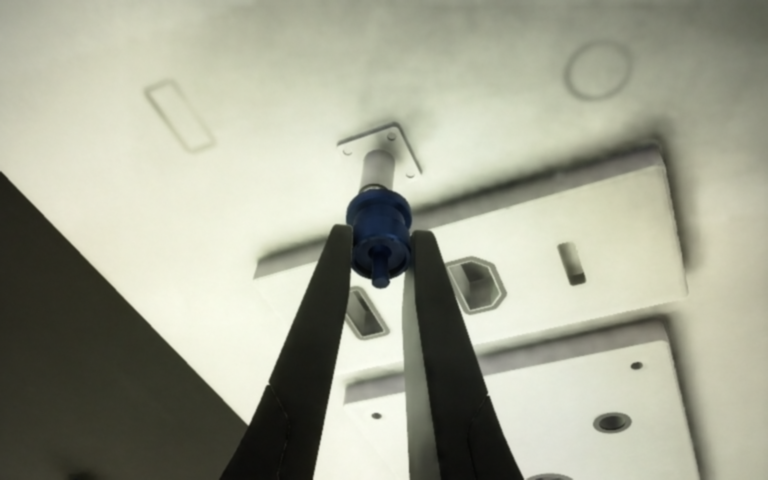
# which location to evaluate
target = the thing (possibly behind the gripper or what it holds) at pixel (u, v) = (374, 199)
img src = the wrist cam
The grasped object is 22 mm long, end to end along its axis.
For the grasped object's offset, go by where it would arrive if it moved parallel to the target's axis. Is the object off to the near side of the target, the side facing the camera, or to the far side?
near
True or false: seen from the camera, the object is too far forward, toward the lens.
True
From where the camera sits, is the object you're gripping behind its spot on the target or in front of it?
In front
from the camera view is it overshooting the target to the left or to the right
to the right
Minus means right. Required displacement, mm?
1.3 mm
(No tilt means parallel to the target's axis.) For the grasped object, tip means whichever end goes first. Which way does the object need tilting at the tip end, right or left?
Right
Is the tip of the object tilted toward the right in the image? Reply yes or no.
no
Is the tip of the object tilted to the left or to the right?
The tip is tilted to the left.
